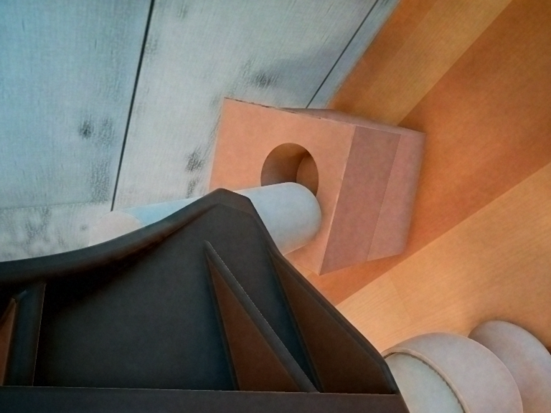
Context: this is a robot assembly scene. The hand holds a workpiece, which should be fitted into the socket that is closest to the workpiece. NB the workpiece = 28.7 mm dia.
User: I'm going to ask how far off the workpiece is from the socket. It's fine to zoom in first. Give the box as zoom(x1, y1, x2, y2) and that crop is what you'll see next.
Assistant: zoom(150, 50, 410, 310)
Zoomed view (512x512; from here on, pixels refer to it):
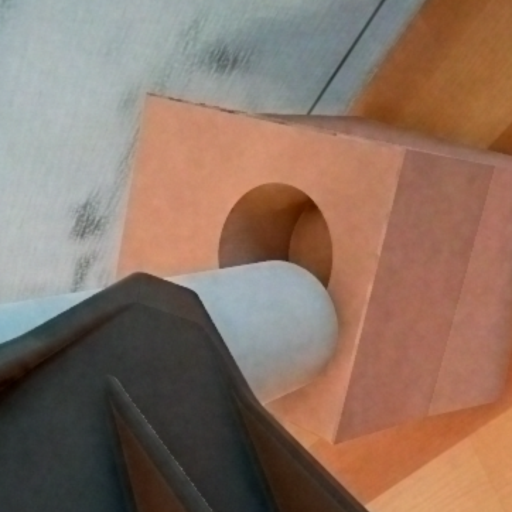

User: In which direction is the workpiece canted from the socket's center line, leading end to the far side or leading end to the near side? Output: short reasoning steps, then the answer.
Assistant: Leading end at [279, 325]
20 mm back along its center line: [231, 340]
If it were straight, that would be at [217, 331]
The difference has a component of 12.2 px to the near side
At about 3.67 px/mm, that's 12.2 / 3.67 = 3.3 mm
Its tail end leans asin(3.3 / 20) = 9° that way, so its leading end points to the far side
Answer: Far side

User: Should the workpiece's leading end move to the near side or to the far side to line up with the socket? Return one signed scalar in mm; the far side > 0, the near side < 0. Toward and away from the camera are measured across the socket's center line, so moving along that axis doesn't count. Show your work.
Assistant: Leading end at [279, 325], socket at [272, 256]
Gap along the axis ≈ 2.8 mm
Pushed straight in, it lands at [286, 324]
Its miss has a component of 11.3 px to the near side
Scale that way ≈ 3.49 px/mm
Offset = 11.3 / 3.49 = 3.2 mm
Answer: 3.2

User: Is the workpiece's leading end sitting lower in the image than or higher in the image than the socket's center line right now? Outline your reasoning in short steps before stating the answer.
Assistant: Leading end at [279, 325], socket at [272, 256]
Gap along the axis ≈ 2.8 mm
Pushed straight in, it lands at [286, 324]
Its miss has a component of 68.8 px toward the bottom of the picture
Scale that way ≈ 4.46 px/mm
Offset = 68.8 / 4.46 = 15.4 mm
Answer: Lower

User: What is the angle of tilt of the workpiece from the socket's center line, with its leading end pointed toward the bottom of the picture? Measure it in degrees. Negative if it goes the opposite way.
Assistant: -5
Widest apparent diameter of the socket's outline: 147 px
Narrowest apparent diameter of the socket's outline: 114 px
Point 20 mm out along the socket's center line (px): [211, 256]
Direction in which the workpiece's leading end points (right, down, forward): [0.51, -0.13, 0.85]
